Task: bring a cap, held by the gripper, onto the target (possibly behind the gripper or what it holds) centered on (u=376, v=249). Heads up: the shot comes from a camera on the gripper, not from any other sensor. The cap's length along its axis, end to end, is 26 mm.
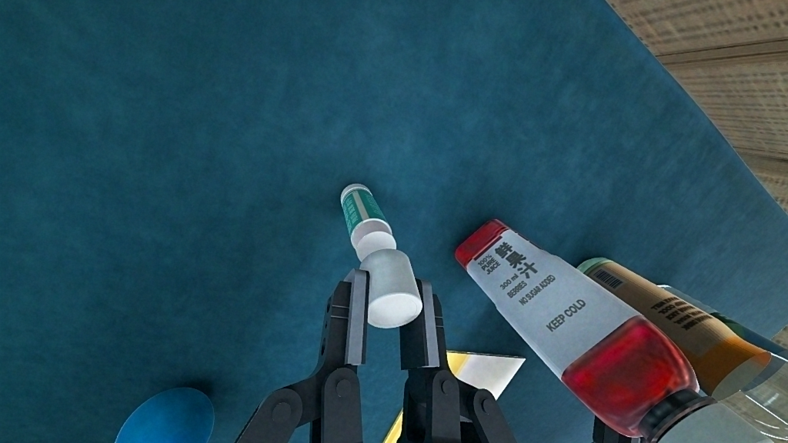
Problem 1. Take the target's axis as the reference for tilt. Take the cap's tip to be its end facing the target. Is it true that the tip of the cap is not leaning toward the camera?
No

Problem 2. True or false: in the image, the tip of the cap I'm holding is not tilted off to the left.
True

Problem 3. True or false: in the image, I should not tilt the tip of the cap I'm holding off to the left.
False

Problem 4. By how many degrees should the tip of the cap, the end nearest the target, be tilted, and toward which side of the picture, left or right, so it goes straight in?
9° to the left

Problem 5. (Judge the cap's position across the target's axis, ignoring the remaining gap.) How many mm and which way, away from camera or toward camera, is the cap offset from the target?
2.1 mm away from the camera.

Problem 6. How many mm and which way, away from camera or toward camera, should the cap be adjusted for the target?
2.1 mm toward the camera.

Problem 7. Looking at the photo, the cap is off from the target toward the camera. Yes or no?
No
